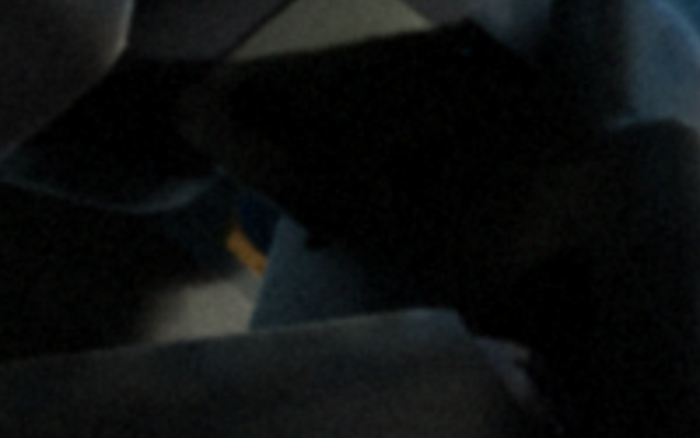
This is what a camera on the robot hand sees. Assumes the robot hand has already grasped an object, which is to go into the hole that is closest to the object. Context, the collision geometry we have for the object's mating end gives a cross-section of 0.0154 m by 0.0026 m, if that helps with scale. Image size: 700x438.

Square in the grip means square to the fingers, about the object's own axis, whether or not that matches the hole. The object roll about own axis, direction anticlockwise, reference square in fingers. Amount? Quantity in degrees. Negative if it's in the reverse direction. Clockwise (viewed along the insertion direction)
9

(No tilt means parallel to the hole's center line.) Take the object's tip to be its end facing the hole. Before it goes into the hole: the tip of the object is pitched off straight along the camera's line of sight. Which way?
Away from the lens

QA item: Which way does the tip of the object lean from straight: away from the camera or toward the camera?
The tip leans 4° away from the camera.

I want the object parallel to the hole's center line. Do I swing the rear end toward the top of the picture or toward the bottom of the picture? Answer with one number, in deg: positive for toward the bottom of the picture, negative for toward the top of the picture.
-5

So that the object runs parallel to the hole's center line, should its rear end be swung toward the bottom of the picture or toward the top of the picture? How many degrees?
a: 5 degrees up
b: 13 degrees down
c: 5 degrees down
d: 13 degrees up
a

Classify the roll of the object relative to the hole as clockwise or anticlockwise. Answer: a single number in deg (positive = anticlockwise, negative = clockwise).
7

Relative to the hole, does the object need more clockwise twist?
Yes.

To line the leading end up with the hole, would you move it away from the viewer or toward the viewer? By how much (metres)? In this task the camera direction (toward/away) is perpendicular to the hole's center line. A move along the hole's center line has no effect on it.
Away, 0.0023 m

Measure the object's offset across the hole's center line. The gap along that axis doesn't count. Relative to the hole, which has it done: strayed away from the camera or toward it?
toward
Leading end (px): (275, 255)
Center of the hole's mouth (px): (302, 288)
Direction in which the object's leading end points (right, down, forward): [-0.74, 0.51, 0.44]
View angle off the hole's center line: 54 degrees
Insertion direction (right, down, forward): [-0.70, 0.60, 0.38]
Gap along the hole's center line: 0.0017 m
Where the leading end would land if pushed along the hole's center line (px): (263, 265)
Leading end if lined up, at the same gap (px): (314, 279)
